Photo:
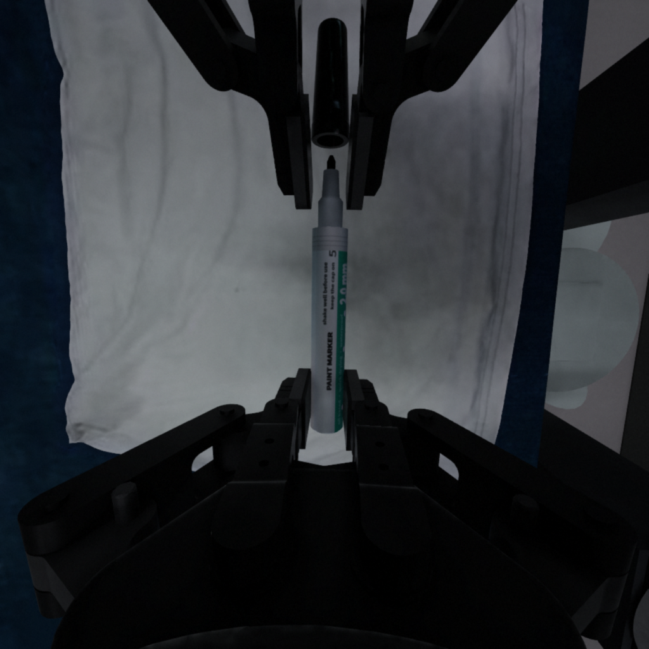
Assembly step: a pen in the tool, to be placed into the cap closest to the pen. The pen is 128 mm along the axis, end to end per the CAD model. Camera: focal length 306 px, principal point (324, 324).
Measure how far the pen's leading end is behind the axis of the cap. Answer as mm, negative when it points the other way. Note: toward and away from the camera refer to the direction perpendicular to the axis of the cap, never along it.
+1.7
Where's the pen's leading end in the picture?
(331, 155)
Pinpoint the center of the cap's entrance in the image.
(330, 141)
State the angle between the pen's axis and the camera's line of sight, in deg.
69.6 degrees
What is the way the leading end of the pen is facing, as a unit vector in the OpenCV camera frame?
[0.02, -0.99, -0.15]
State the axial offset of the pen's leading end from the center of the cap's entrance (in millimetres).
5.3 mm
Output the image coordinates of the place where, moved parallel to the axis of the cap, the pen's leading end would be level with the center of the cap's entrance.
(331, 142)
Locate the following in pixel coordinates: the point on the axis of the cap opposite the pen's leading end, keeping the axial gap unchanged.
(329, 153)
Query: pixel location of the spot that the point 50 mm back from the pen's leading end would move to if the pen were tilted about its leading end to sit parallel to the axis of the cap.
(329, 270)
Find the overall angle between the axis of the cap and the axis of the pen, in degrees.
0.3 degrees
